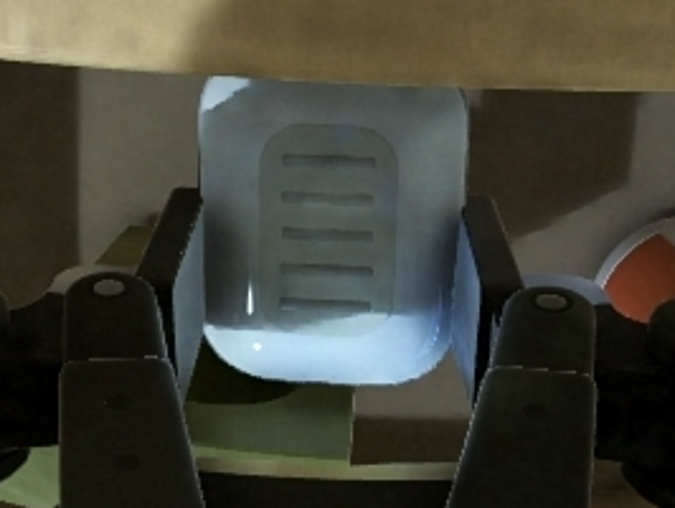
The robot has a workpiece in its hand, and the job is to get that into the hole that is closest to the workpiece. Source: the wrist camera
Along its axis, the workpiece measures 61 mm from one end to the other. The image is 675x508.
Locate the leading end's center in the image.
(326, 379)

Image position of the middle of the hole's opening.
(177, 367)

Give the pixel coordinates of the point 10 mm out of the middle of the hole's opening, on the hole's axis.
(176, 321)

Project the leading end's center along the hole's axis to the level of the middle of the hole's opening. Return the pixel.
(325, 397)

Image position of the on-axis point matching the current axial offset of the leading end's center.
(176, 350)

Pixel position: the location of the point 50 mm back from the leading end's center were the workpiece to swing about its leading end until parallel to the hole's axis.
(340, 110)

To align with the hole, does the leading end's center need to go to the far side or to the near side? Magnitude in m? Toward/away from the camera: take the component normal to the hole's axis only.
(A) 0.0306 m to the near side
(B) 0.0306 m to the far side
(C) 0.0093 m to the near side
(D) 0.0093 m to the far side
D

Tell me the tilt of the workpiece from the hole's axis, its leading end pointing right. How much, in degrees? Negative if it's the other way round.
1.0

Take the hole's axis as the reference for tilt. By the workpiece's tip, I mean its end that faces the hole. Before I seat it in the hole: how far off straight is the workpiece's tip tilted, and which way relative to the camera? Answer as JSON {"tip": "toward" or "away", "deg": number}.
{"tip": "toward", "deg": 4.1}

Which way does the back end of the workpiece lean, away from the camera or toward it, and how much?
Away from the camera, 4.1 degrees.
